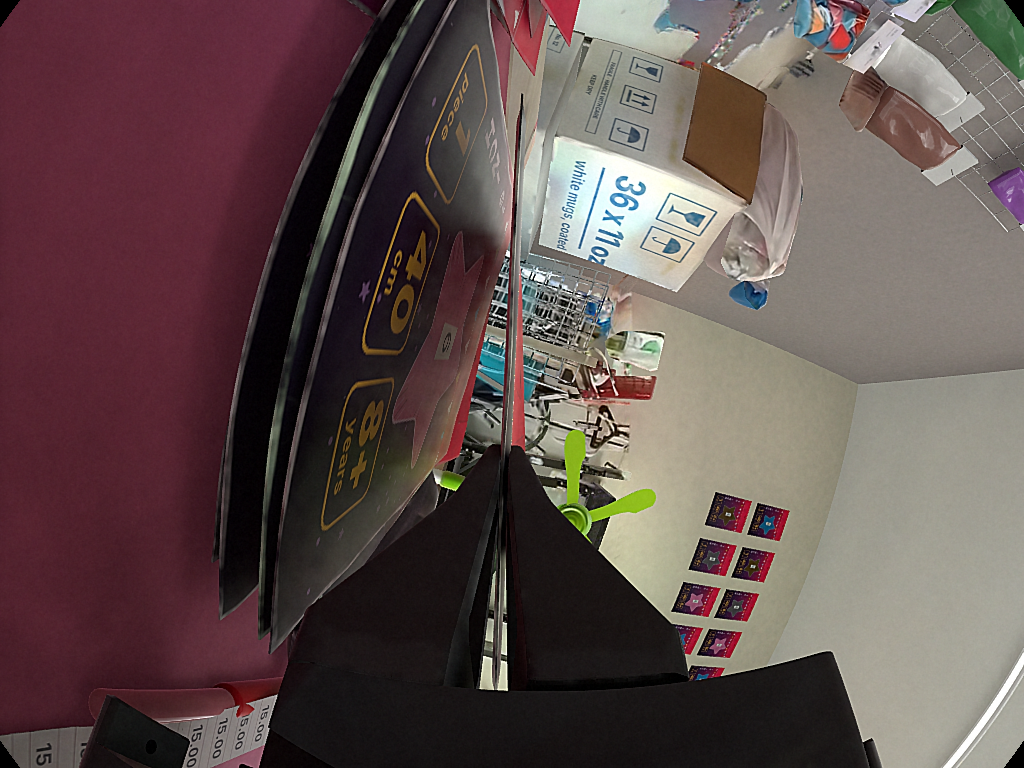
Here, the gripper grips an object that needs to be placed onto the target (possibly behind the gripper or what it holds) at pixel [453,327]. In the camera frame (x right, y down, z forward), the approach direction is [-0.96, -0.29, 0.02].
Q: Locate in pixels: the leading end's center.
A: (508, 388)

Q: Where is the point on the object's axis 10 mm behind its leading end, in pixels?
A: (529, 389)

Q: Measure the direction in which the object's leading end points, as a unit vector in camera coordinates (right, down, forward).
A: [-1.00, -0.05, 0.01]

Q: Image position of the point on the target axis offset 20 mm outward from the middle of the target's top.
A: (496, 340)

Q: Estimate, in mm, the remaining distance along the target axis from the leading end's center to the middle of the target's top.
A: 31 mm

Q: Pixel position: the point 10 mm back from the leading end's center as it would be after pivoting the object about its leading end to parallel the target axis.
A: (528, 394)

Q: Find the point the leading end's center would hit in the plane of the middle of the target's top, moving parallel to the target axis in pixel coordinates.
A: (447, 370)

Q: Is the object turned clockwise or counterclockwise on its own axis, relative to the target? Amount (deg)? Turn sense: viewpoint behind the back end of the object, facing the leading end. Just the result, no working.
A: clockwise, 1°

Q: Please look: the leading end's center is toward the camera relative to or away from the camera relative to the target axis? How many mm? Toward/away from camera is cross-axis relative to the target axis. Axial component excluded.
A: Hard to tell from this view: somewhere between 11 mm away and 22 mm away. I'd look again from closer, or from another side.

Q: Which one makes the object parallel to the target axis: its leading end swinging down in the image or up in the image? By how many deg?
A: up, 14°

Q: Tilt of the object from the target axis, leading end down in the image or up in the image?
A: down

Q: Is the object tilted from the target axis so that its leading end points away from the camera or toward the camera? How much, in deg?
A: toward, 1°

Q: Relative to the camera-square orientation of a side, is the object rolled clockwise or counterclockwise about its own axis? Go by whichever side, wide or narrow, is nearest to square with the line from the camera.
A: counterclockwise
